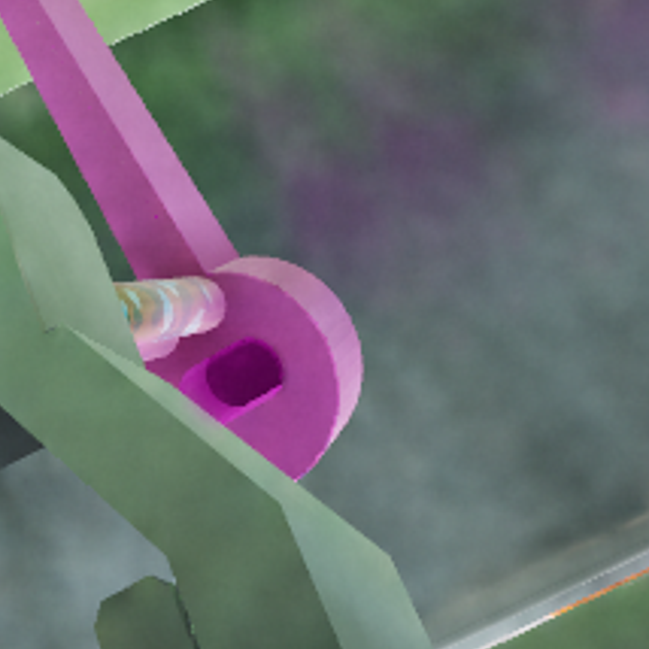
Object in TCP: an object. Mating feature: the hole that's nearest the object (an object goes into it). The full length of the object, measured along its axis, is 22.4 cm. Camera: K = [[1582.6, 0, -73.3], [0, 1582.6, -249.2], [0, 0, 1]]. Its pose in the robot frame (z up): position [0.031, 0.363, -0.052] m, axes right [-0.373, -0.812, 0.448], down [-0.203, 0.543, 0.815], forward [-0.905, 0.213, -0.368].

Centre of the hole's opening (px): (230,382)
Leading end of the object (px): (180,316)
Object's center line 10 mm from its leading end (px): (160,319)
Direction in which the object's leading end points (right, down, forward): [0.40, 0.27, 0.87]
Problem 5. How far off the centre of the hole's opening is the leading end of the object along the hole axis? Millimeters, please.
Unclear when looking along the axis: about 0 to 7 mm. A side view would help.
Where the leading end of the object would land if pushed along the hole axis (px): (182,315)
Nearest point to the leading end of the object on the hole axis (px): (228,384)
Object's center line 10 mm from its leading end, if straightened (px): (162,325)
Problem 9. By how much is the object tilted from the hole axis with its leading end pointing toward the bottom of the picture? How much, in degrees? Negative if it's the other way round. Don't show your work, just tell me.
4
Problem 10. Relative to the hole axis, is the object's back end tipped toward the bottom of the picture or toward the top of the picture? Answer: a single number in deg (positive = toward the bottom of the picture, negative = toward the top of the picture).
-4
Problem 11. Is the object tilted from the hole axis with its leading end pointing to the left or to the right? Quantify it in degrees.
2 deg right
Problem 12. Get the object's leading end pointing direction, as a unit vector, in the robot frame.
[-1.00, 0.01, 0.08]
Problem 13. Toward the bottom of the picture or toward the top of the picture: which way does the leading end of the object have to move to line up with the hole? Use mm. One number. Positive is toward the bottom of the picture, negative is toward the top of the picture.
8.2
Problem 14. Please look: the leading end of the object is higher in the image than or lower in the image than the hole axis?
Higher
